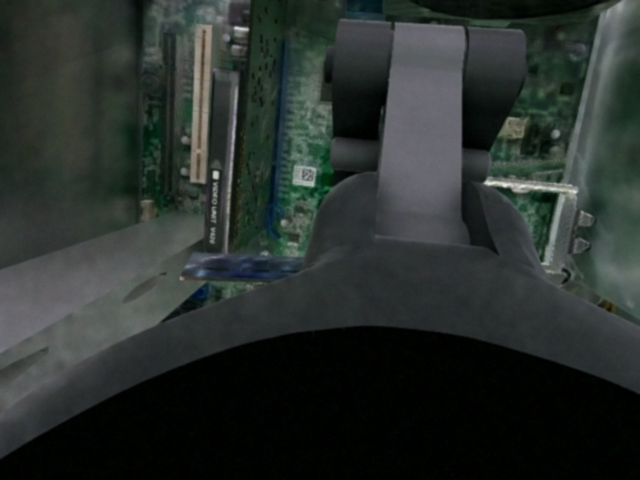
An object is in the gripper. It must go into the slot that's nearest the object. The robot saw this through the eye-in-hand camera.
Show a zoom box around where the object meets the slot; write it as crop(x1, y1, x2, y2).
crop(20, 160, 270, 410)
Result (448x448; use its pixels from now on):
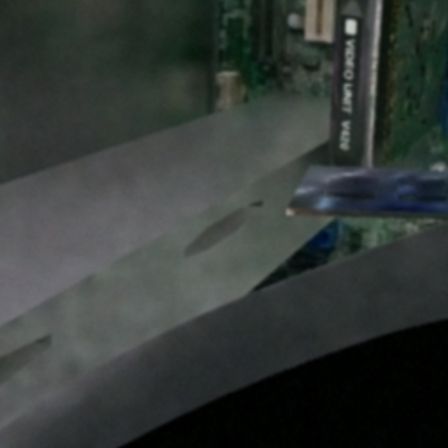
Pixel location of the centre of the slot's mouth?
[227, 226]
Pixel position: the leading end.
[299, 187]
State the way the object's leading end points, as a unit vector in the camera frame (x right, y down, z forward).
[-0.98, -0.05, -0.17]
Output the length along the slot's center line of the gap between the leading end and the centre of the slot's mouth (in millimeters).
13 mm
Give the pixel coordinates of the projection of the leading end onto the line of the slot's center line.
[291, 234]
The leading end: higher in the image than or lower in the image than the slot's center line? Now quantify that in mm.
higher, 9 mm
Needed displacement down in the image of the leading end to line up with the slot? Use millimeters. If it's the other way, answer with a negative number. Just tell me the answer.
9
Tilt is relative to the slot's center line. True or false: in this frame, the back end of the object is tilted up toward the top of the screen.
True
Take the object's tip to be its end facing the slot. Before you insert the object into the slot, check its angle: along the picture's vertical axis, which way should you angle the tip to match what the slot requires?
Up
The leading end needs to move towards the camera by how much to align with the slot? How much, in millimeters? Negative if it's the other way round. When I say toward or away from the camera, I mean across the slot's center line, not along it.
0
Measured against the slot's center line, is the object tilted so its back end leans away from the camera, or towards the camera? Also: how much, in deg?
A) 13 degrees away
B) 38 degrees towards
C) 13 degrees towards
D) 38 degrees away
A
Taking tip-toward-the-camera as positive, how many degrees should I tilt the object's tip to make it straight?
-13 degrees
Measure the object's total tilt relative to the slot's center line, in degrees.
14 degrees
